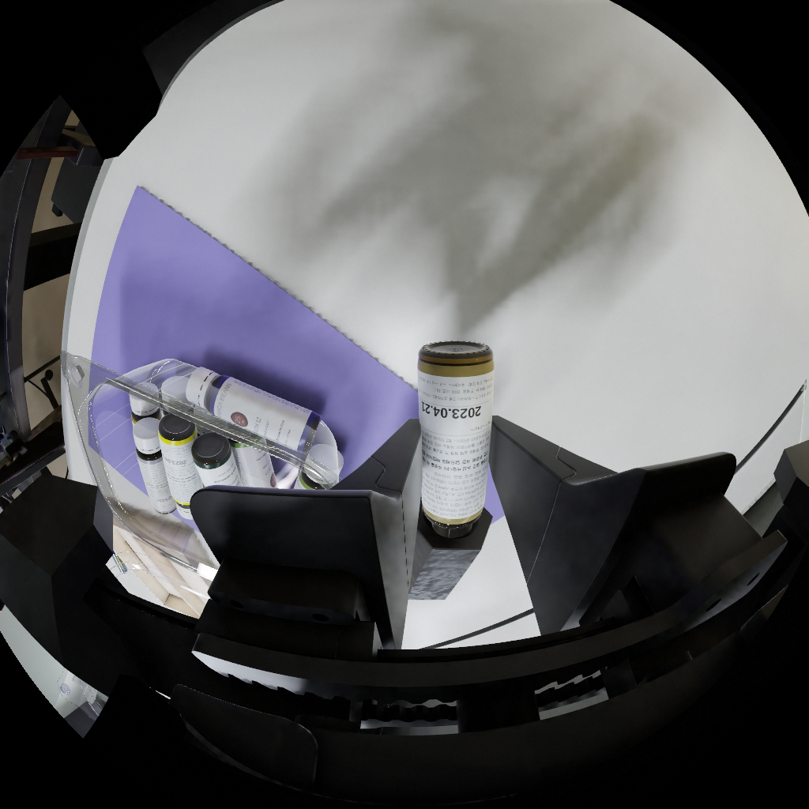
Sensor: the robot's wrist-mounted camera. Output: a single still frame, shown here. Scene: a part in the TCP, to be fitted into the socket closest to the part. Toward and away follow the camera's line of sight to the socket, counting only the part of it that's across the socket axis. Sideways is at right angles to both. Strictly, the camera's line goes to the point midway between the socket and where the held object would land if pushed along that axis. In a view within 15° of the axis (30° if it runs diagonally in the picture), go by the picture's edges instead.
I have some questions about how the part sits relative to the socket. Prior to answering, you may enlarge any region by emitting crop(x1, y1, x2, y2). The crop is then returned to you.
crop(270, 260, 640, 630)
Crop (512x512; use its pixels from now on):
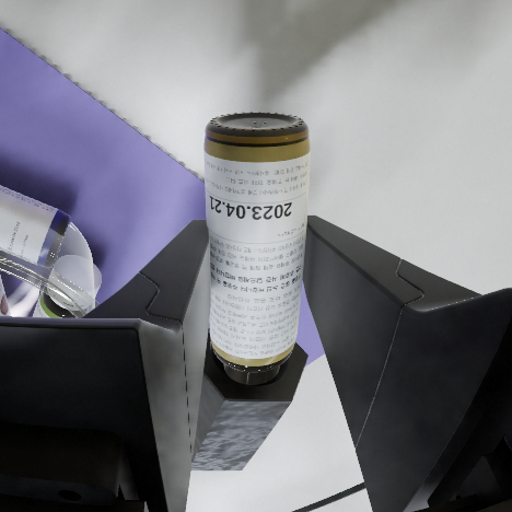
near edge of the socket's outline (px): (235, 380)
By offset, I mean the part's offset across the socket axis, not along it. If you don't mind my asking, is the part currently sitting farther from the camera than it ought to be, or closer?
closer
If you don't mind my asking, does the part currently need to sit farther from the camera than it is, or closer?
farther
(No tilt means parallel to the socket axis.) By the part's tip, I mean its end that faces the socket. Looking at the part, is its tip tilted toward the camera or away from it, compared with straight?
toward
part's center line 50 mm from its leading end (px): (256, 204)
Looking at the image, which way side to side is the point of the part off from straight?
Right
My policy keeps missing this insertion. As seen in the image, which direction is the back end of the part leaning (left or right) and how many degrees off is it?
Left, 17 degrees
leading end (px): (251, 365)
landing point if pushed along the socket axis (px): (246, 375)
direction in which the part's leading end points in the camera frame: [0.05, 0.93, 0.37]
